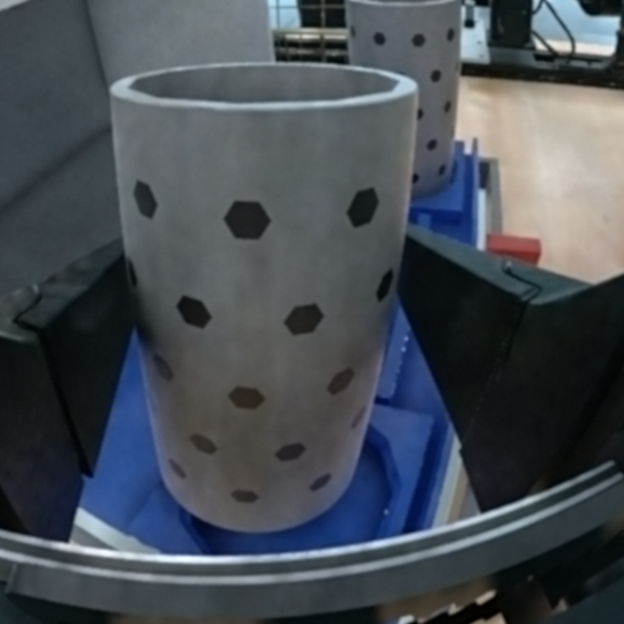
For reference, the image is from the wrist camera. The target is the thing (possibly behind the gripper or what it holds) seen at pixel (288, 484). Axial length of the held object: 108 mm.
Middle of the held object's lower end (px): [257, 451]
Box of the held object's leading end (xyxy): [159, 386, 355, 532]
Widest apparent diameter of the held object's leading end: 196 px
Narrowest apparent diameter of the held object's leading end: 146 px
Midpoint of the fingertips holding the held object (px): [259, 249]
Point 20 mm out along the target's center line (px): [285, 463]
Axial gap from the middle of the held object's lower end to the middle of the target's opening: 9 mm
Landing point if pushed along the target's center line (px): [260, 461]
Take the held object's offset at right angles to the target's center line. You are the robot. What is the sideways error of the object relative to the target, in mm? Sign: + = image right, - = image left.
-7 mm
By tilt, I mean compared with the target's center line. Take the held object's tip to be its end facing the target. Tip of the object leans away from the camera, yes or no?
No
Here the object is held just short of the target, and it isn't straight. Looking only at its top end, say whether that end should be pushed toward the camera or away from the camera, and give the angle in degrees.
Toward the camera, 12°
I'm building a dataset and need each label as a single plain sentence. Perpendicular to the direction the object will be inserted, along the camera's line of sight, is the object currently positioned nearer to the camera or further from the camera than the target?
It is positioned further from the camera.
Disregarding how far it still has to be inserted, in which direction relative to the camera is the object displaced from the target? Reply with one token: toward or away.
away
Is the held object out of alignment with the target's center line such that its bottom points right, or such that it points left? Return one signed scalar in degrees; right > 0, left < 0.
-8
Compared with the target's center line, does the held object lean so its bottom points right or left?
Left
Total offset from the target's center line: 12 mm
